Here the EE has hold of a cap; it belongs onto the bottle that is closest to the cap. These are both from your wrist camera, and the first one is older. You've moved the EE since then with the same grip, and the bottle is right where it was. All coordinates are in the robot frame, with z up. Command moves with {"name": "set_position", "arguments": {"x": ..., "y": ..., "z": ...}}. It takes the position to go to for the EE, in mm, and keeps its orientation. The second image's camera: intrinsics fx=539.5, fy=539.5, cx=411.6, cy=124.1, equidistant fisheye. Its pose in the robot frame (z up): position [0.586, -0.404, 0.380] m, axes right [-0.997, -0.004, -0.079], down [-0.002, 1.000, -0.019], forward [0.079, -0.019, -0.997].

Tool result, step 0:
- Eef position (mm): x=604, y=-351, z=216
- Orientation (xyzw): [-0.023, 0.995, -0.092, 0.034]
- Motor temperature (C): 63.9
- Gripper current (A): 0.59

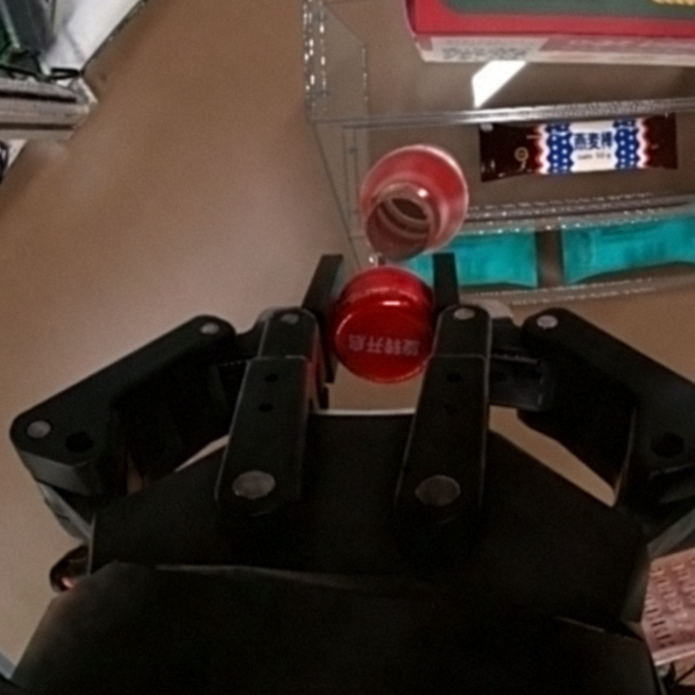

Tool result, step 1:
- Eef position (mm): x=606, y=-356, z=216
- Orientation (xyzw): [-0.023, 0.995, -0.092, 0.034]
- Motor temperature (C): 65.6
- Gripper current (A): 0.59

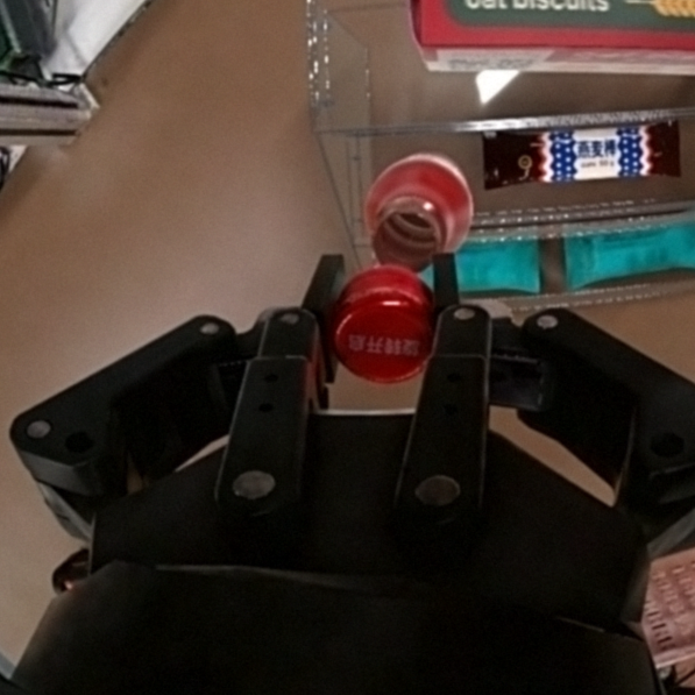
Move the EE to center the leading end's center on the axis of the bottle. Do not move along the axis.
{"name": "set_position", "arguments": {"x": 604, "y": -368, "z": 216}}
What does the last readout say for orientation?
[-0.023, 0.995, -0.092, 0.034]
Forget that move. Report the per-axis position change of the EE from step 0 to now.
x=2, y=-5, z=0
